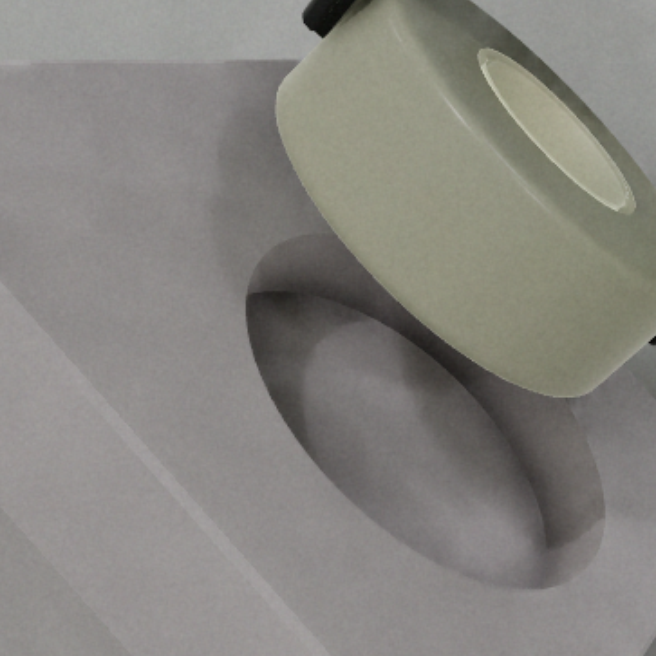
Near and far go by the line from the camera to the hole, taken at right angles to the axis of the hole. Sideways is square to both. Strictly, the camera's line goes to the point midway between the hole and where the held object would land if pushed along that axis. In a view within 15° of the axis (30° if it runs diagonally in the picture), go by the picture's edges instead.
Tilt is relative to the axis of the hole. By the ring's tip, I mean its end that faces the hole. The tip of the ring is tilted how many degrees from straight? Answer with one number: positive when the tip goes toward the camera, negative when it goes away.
+5°

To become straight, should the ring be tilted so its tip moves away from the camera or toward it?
It should be tilted so its tip moves away from the camera.

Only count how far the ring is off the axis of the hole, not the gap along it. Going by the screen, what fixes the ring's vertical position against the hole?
Bring it lower

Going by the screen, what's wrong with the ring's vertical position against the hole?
It's high
